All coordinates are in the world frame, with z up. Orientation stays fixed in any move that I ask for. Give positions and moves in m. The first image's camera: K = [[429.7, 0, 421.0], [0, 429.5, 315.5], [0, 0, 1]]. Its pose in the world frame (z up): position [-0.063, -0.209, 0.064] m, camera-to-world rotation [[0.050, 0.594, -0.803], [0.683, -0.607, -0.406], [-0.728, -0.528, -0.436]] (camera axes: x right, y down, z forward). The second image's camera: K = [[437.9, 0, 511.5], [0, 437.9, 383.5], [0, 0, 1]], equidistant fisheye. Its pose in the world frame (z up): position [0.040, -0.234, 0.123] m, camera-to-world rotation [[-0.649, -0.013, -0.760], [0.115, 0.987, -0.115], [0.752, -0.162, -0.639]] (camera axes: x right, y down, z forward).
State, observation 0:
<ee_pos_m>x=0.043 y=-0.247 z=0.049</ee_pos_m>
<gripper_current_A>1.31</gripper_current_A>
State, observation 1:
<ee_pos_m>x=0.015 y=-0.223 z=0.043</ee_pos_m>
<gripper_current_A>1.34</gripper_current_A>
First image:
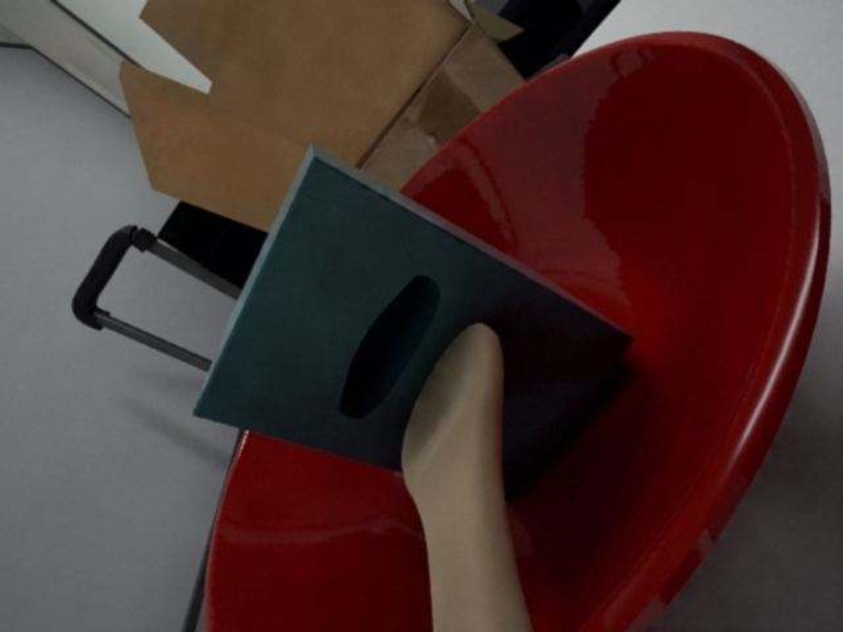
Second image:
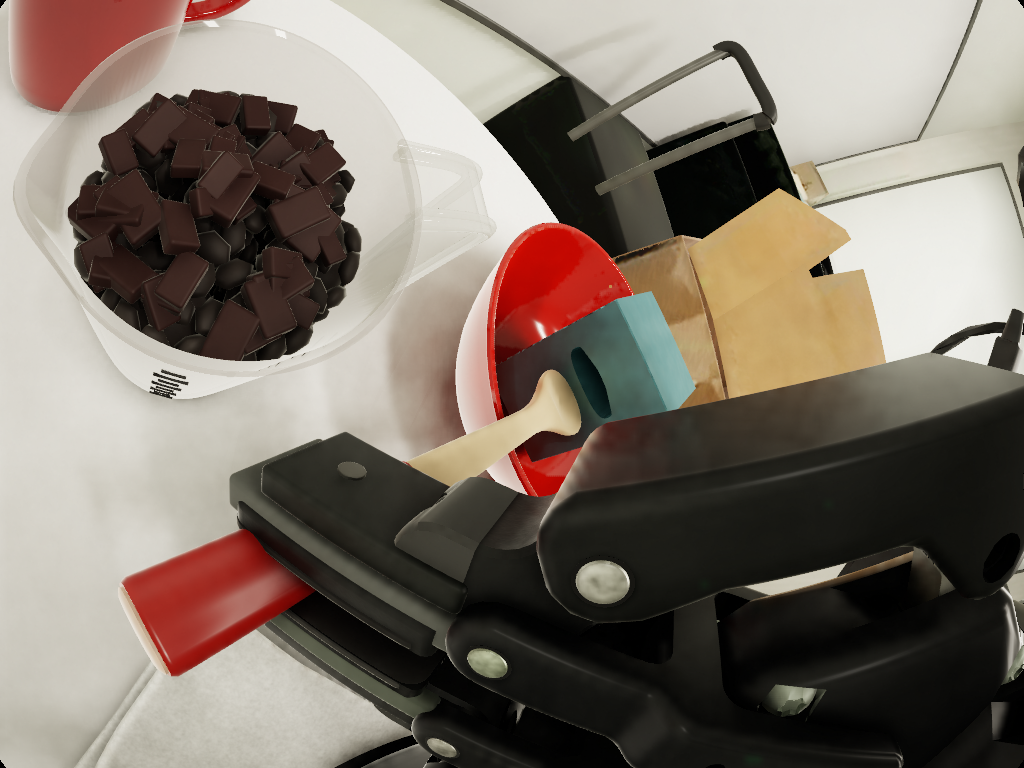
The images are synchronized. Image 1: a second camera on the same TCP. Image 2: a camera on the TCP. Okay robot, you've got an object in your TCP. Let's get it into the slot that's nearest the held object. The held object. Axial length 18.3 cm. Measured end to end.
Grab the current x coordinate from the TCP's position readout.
0.015 m
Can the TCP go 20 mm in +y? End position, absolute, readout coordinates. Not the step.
x=0.015 y=-0.203 z=0.043
